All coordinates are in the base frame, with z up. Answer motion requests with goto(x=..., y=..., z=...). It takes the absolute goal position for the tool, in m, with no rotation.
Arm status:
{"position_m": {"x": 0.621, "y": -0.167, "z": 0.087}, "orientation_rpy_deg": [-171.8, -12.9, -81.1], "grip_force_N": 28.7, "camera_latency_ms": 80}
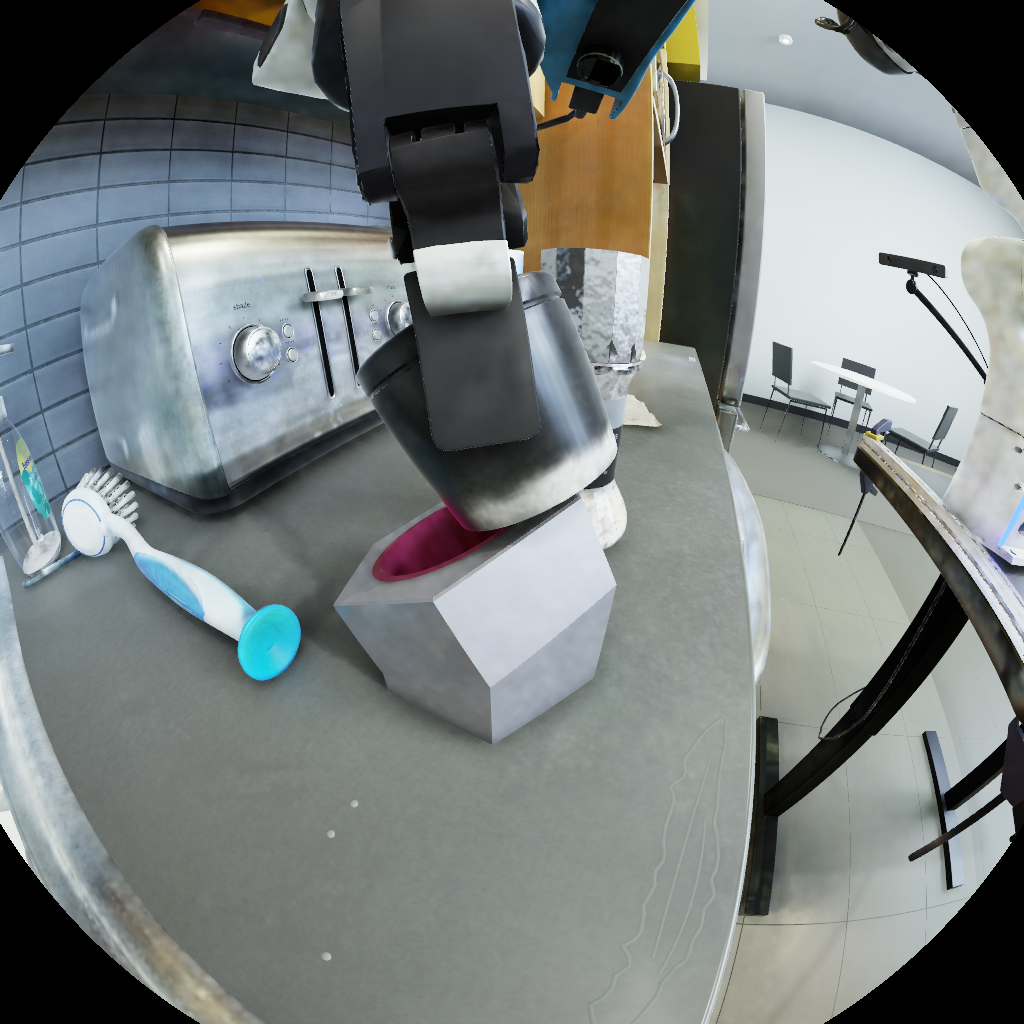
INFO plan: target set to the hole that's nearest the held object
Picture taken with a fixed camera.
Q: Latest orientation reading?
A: [-171.8, -12.9, -81.1]
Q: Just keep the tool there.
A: goto(x=0.621, y=-0.167, z=0.087)
